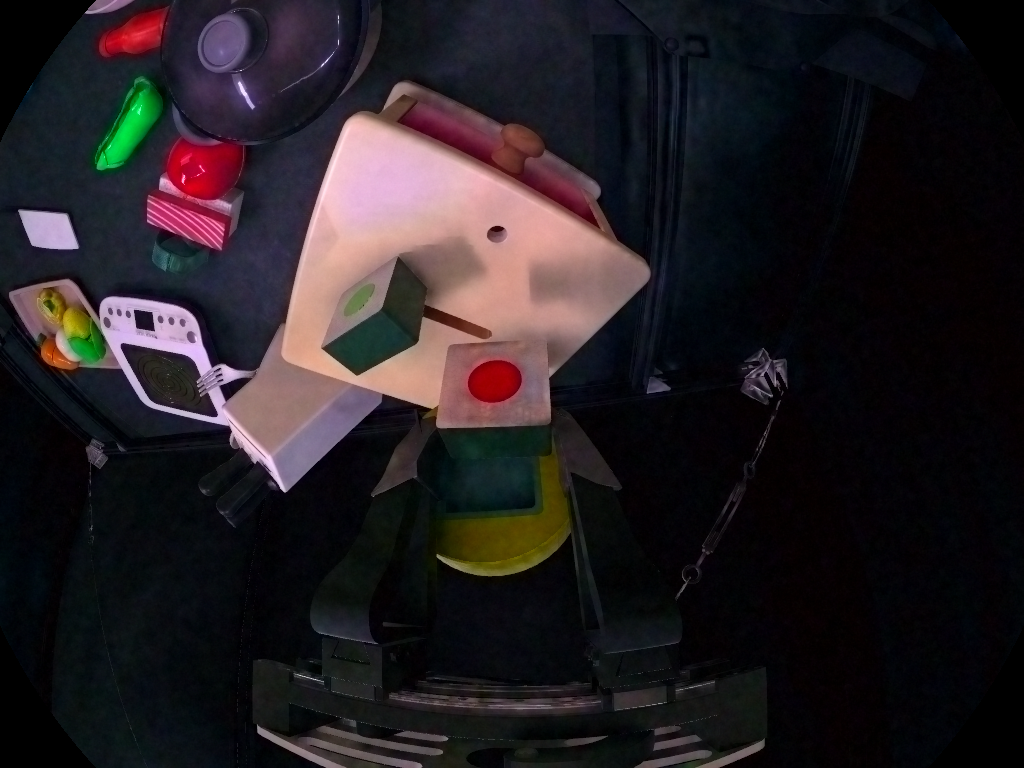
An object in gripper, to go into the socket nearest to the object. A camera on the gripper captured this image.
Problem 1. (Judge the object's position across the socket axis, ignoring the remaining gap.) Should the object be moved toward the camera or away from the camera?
toward the camera
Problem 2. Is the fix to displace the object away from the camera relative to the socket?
No
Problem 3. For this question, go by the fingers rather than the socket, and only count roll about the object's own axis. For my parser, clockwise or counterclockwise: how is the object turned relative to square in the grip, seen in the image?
clockwise
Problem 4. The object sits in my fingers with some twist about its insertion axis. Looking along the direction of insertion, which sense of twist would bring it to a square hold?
Counterclockwise
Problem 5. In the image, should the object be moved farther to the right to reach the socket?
No
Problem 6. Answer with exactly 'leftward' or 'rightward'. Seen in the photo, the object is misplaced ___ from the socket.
rightward
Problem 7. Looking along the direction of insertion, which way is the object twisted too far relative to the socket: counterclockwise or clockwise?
clockwise
